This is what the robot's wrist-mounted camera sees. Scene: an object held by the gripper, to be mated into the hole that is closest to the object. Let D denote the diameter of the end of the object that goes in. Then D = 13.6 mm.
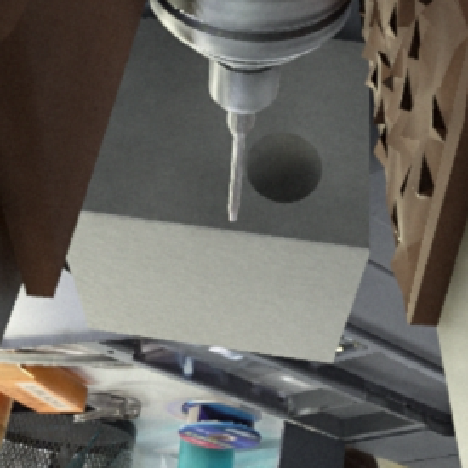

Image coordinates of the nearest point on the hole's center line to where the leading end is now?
[289, 121]
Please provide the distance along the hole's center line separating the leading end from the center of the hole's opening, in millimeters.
14.9
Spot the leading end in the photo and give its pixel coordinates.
[232, 219]
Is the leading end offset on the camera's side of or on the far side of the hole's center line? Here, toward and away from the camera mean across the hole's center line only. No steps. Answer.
camera's side
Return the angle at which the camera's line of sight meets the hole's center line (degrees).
29
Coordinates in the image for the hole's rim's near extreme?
[281, 202]
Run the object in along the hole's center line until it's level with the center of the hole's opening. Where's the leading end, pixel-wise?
[231, 260]
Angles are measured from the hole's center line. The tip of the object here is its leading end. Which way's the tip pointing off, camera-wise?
Toward the camera.
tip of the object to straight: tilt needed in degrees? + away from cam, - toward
+12°
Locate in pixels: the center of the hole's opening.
[283, 166]
